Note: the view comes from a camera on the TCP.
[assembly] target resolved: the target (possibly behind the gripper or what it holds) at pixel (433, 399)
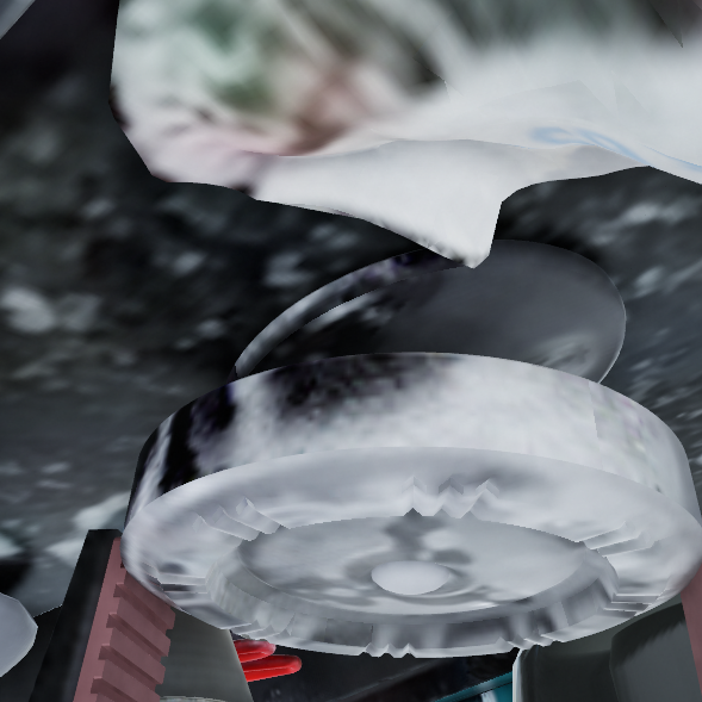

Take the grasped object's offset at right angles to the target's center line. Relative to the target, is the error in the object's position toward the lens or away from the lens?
Toward the lens
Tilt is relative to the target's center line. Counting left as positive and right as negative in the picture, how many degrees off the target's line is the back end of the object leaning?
14.0°
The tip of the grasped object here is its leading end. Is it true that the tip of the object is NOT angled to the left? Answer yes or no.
yes
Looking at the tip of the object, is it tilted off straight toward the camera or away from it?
Away
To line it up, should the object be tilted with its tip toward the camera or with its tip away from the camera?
Tilt it 4.4° with its tip toward the camera.
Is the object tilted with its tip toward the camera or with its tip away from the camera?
It's tilted 4.4° with its tip away from the camera.
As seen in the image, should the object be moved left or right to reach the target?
Right
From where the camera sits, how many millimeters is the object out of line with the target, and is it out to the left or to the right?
8.2 mm, to the left
